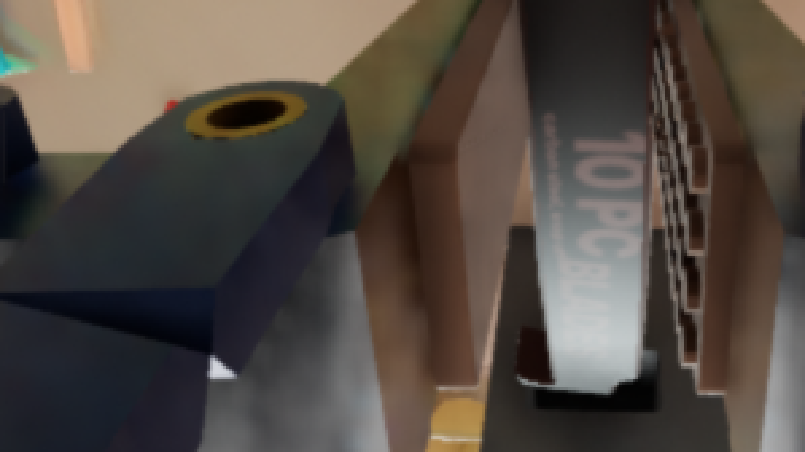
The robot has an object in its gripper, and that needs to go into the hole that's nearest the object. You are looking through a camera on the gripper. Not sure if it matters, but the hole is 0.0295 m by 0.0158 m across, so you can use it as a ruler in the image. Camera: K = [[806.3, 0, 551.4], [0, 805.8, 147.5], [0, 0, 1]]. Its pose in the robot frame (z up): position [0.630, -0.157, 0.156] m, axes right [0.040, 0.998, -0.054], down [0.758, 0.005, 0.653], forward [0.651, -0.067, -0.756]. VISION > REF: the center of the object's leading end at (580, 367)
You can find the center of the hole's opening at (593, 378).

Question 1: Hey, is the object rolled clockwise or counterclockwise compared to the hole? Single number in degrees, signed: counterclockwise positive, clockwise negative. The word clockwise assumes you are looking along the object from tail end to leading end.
-2
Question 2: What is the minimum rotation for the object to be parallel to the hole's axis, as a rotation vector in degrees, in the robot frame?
[0, -10, 0]
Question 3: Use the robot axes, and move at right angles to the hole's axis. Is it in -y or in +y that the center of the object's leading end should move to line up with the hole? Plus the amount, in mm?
2.9 mm +y
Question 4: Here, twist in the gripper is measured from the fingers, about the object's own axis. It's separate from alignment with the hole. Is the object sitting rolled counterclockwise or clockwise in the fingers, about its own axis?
Clockwise
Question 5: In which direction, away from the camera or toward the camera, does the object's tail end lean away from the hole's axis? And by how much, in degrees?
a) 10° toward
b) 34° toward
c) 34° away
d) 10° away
a
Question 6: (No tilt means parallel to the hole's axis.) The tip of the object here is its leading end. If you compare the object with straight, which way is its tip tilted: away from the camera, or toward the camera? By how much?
Away from the camera, 10 degrees
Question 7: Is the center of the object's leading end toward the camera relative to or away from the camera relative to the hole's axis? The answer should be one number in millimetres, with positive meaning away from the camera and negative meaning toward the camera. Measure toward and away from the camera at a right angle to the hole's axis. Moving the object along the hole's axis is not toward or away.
0.2
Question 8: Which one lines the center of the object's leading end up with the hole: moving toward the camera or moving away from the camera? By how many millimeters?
0.2 mm toward
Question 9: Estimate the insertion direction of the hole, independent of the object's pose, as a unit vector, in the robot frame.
[1.00, 0.00, 0.00]
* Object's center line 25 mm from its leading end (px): (577, 314)
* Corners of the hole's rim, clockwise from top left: (529, 346), (659, 349), (662, 413), (523, 408)
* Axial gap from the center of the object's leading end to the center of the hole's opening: 3.9 mm
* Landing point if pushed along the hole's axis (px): (580, 378)
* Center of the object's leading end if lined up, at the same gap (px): (593, 368)
